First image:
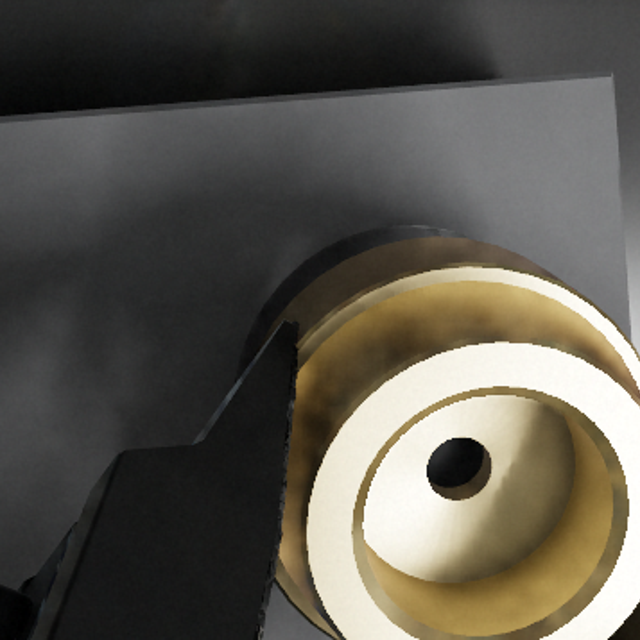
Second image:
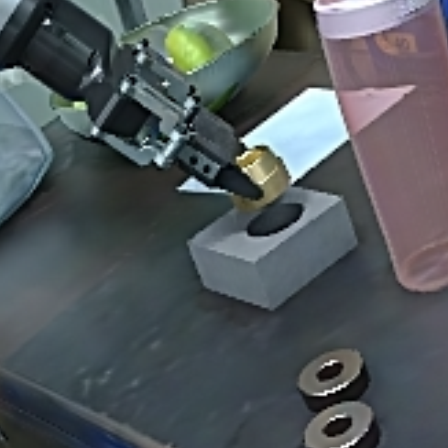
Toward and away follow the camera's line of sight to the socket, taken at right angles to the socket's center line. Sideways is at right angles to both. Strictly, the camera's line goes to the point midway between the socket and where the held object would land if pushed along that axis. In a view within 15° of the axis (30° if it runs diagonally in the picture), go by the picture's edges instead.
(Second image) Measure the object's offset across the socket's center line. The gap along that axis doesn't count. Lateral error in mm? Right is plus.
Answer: -0.8 mm
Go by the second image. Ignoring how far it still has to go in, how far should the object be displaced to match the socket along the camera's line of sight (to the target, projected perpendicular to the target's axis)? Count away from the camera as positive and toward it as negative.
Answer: -2.7 mm
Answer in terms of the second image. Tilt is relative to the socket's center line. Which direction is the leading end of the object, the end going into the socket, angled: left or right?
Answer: right
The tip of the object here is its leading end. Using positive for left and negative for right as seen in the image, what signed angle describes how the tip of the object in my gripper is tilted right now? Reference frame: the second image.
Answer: -9°
